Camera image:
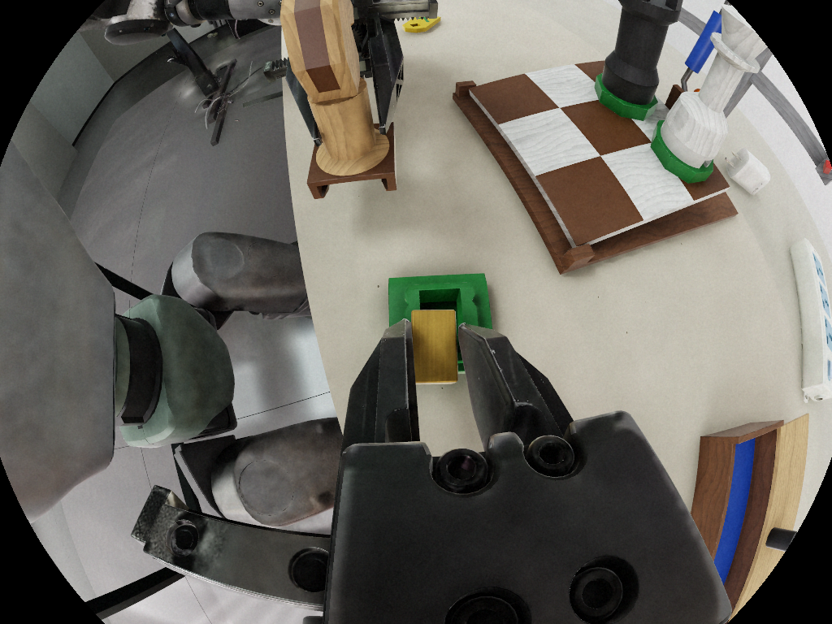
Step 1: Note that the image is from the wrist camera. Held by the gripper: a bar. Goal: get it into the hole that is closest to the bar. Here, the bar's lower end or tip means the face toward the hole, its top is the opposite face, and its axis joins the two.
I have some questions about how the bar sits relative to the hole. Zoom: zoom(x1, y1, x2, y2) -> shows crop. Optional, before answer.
zoom(310, 230, 530, 450)
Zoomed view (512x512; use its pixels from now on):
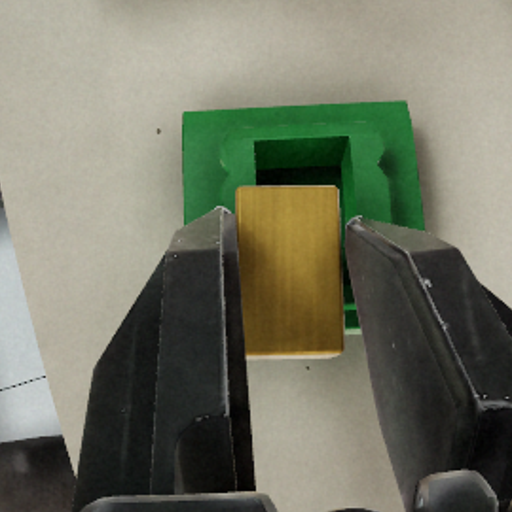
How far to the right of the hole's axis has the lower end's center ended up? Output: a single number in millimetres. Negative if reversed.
-4
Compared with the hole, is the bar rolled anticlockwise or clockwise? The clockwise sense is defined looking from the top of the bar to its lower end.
Clockwise
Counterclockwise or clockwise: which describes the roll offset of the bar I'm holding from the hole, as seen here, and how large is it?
Clockwise, 2°.
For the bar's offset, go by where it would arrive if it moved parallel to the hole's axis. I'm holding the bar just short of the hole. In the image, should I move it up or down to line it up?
up
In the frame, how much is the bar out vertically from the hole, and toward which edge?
13 mm, toward the bottom edge
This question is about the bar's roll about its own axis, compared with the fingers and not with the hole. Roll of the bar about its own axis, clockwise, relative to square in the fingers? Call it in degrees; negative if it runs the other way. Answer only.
3
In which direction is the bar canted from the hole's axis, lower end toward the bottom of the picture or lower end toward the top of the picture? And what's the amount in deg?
Up, 1°
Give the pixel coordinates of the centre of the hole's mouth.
(307, 211)
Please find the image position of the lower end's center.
(284, 282)
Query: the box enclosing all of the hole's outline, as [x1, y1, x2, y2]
[252, 135, 364, 292]
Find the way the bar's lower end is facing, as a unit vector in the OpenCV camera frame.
[0.00, 0.27, 0.96]
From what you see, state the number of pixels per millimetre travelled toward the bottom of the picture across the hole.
5.5
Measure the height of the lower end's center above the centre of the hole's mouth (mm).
2 mm
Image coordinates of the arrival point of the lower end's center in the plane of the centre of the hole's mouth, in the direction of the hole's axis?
(284, 284)
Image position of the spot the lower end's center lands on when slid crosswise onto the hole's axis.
(307, 208)
